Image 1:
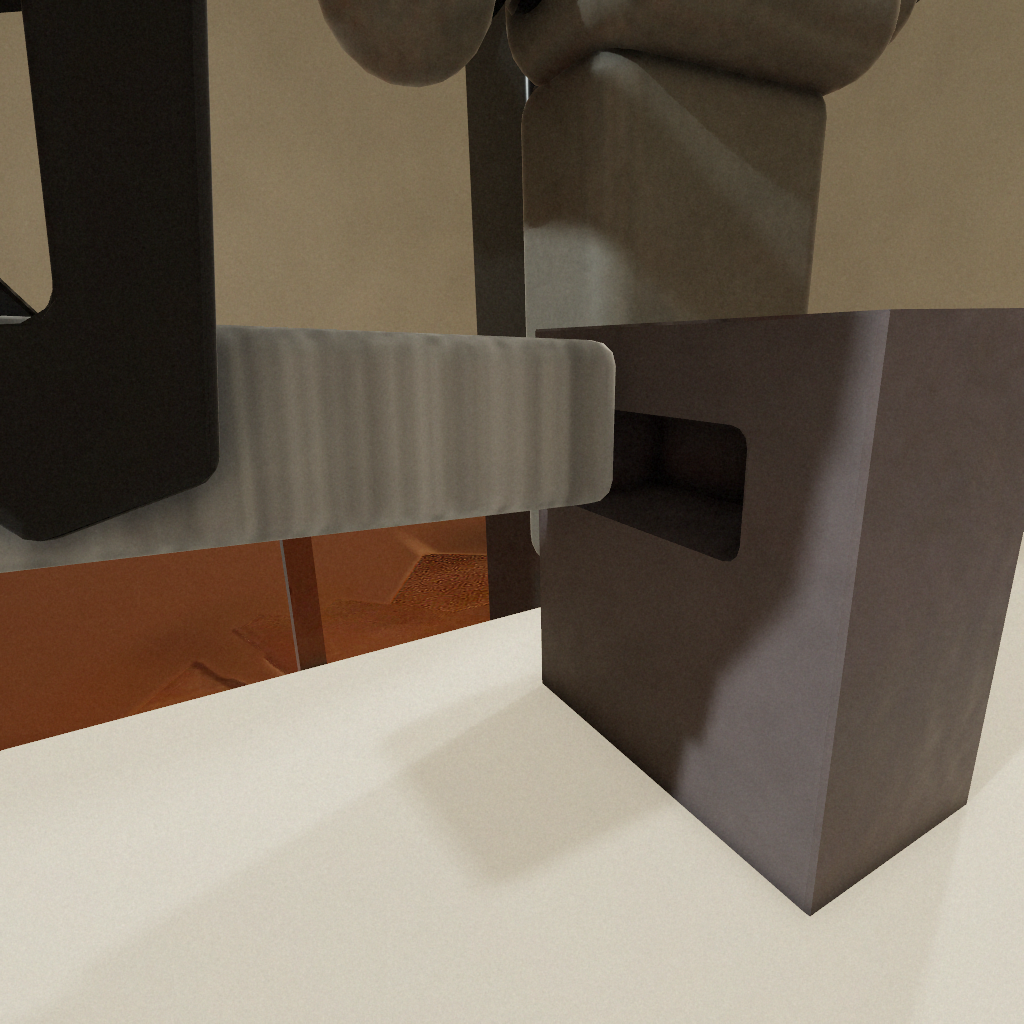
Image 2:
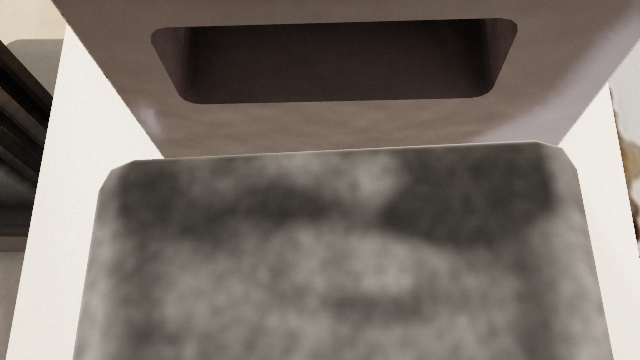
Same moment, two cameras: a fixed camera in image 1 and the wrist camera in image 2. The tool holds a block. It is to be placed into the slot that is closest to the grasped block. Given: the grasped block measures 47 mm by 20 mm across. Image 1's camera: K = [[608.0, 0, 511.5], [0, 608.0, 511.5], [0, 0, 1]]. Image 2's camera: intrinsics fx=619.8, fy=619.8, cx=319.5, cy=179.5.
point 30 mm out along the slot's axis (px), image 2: [335, 276]
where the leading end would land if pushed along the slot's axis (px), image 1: [637, 406]
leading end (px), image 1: [527, 417]

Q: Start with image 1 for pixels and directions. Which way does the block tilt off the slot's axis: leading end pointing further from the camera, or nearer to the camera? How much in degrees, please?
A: 1° further

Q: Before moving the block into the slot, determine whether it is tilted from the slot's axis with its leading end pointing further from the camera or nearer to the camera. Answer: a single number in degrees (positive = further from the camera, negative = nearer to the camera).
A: +1
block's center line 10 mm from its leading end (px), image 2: [337, 269]
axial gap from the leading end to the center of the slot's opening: 21.8 mm
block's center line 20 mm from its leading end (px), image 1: [404, 421]

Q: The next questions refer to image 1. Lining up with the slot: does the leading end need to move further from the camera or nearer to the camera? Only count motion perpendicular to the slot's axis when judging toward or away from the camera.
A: further

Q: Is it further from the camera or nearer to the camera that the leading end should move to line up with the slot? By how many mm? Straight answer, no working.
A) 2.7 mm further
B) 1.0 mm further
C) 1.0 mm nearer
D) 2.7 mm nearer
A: A
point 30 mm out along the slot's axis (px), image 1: [482, 496]

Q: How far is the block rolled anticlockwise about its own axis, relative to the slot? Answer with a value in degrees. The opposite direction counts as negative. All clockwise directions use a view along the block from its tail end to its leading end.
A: +3

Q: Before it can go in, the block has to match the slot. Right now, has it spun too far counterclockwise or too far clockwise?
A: counterclockwise
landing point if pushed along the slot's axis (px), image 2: [333, 17]
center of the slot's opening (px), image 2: [333, 66]
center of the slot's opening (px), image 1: [634, 471]
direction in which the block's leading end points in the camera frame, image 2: [0.00, -0.91, 0.41]
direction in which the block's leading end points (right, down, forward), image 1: [0.87, -0.10, 0.48]
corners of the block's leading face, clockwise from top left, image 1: [464, 360], [624, 343], [619, 500], [466, 464]

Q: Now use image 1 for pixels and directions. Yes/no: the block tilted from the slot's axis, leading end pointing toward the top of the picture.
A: no

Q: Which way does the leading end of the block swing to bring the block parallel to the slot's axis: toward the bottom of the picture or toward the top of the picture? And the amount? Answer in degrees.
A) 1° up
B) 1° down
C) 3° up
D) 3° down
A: C

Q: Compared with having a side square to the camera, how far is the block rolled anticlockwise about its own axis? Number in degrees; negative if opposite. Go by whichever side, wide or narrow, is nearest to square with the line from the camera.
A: -3

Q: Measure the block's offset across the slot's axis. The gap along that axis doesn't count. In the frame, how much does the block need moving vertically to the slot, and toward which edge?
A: 11.2 mm, toward the bottom edge
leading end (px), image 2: [335, 181]

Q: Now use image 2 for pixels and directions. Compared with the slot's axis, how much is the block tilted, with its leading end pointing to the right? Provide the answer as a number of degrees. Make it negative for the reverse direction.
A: 0
